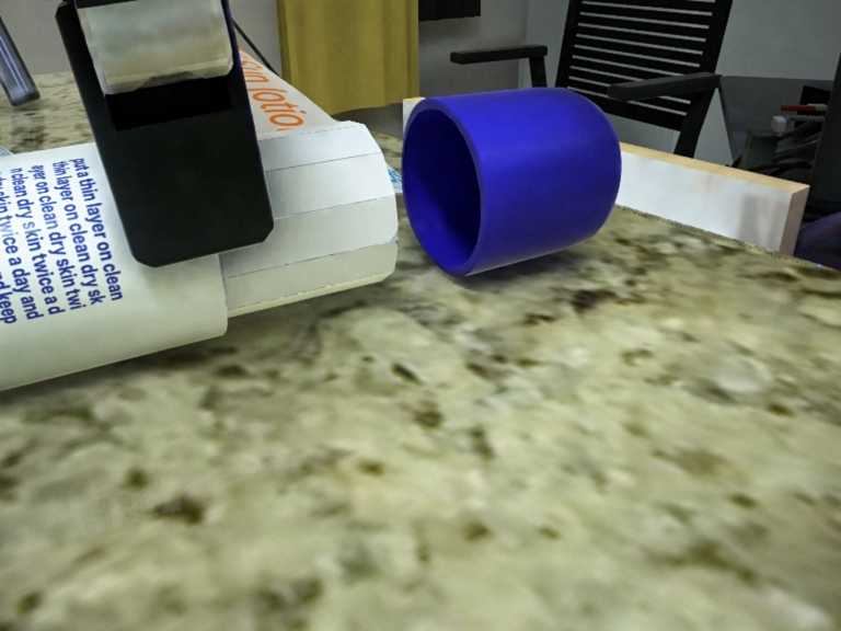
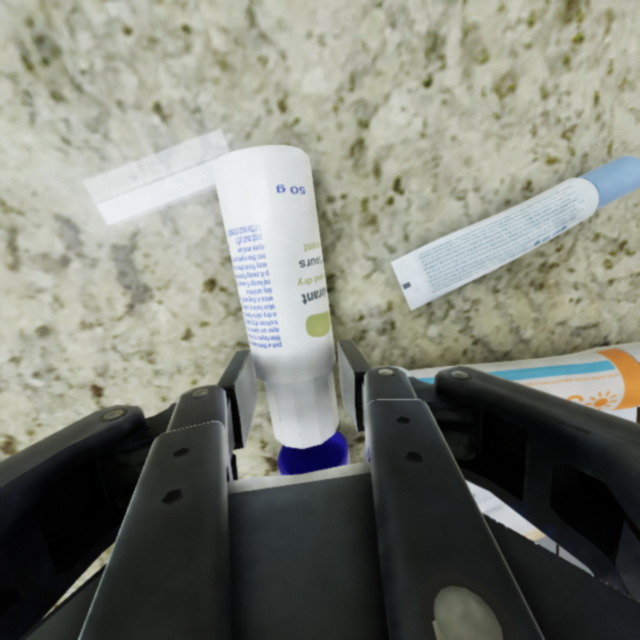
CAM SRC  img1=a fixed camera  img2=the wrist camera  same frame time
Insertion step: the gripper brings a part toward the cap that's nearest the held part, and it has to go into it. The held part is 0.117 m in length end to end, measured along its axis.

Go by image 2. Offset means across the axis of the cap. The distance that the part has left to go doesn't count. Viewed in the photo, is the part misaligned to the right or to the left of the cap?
Left
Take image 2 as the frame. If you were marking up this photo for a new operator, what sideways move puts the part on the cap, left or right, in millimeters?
Right, 0.8 mm
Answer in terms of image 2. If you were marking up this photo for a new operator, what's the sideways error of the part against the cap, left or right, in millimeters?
Left, 0.8 mm
